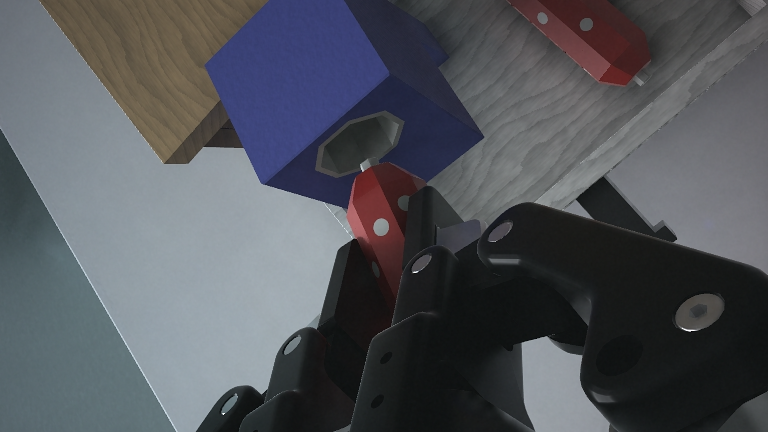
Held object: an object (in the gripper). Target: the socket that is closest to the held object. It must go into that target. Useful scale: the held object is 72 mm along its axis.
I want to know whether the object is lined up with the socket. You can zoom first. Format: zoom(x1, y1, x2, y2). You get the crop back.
zoom(220, 60, 450, 290)
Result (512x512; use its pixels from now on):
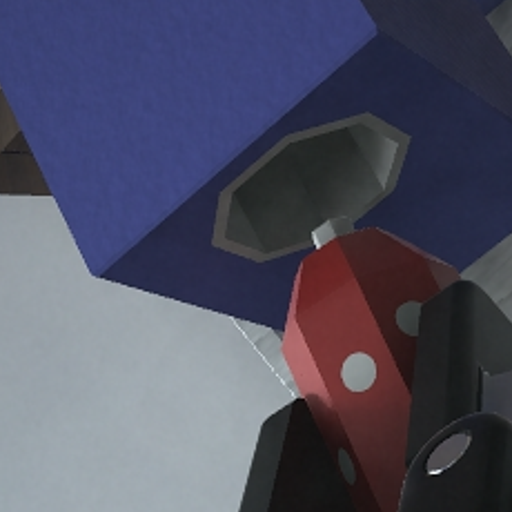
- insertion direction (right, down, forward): [-0.45, -0.80, 0.40]
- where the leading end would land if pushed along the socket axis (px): [315, 201]
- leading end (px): [330, 227]

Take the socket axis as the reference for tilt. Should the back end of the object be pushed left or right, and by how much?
Right, 4°

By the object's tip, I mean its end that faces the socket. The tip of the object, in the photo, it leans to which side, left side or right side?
right
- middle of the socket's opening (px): [311, 191]
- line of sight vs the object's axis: 67 degrees

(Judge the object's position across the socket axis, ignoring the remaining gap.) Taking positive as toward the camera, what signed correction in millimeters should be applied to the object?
+3 mm

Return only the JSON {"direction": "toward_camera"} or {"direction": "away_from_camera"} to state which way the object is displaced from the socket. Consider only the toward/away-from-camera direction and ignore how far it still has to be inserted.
{"direction": "away_from_camera"}
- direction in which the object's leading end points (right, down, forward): [-0.40, -0.86, 0.31]
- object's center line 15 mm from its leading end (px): [378, 330]

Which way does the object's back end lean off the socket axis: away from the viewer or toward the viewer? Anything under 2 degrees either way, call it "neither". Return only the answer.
away

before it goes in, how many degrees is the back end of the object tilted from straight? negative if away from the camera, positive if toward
-5°
